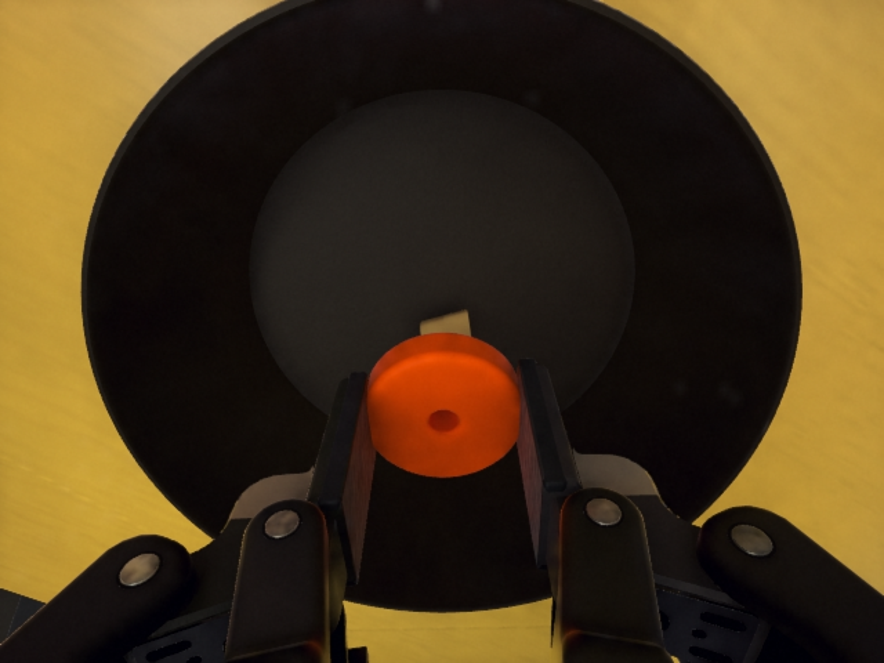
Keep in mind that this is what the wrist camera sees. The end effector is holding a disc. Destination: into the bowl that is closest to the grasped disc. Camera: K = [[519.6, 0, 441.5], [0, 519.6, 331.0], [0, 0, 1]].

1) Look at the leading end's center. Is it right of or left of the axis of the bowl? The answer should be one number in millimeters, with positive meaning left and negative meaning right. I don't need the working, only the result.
-0.6
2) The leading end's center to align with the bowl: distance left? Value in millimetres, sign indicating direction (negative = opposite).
0.6
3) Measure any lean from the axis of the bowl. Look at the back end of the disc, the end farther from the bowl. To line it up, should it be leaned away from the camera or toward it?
Toward it
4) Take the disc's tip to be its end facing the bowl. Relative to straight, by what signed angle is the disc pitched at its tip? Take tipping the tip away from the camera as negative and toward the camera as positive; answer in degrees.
+5°
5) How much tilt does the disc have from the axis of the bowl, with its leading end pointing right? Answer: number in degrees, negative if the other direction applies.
-1
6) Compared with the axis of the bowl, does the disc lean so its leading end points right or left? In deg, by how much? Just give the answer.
1° left
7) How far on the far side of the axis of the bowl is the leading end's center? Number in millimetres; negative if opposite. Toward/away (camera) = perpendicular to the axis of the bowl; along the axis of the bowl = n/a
0.5
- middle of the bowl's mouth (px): (440, 386)
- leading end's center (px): (443, 394)
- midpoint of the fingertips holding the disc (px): (443, 405)
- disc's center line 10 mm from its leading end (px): (443, 422)
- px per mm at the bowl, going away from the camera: 3.5
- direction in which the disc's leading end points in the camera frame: [-0.01, -0.52, 0.85]
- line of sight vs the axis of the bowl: 32°
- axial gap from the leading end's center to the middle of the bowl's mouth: 3.0 mm
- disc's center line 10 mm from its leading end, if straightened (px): (443, 419)
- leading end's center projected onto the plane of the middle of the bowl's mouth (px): (443, 387)
